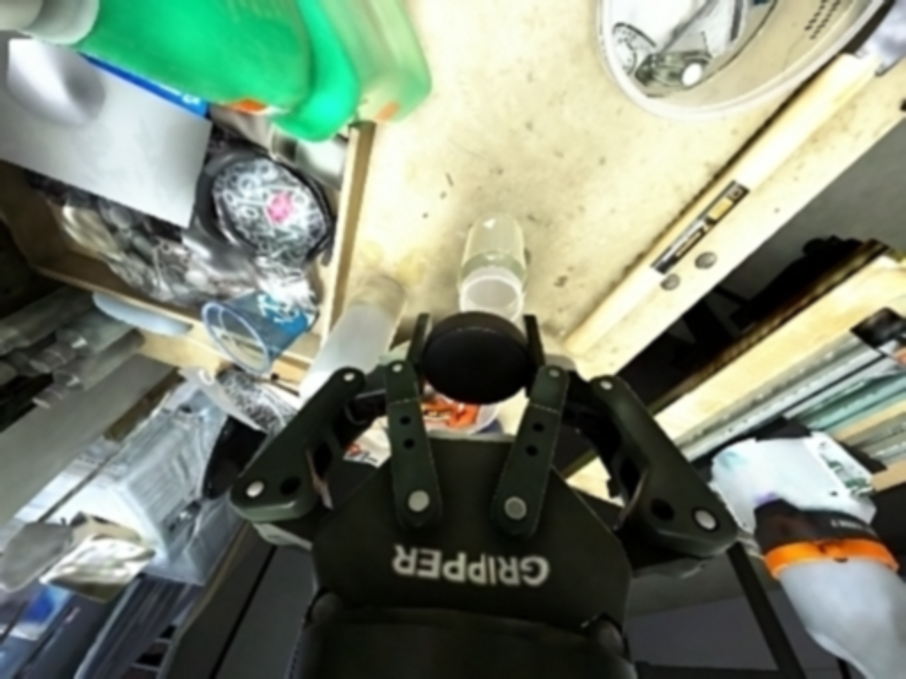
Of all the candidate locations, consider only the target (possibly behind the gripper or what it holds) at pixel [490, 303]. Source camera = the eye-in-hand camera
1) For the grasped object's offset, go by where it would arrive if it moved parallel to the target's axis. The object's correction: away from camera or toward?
Away from the camera.
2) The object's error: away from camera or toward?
Toward the camera.
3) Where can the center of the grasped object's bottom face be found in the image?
[476, 354]
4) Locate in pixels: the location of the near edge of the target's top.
[493, 274]
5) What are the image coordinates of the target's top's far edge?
[488, 328]
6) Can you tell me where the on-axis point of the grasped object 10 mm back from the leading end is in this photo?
[474, 368]
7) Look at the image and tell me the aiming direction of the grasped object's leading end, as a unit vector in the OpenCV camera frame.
[0.11, -0.63, 0.77]
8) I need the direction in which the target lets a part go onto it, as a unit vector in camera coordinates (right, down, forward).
[0.12, -0.64, 0.76]
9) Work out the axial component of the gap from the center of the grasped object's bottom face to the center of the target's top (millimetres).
60 mm
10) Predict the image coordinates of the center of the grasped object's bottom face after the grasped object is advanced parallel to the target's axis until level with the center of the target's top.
[483, 288]
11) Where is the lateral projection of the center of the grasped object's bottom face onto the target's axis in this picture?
[486, 370]
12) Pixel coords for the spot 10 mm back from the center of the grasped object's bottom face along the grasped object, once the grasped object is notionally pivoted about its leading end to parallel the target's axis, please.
[474, 368]
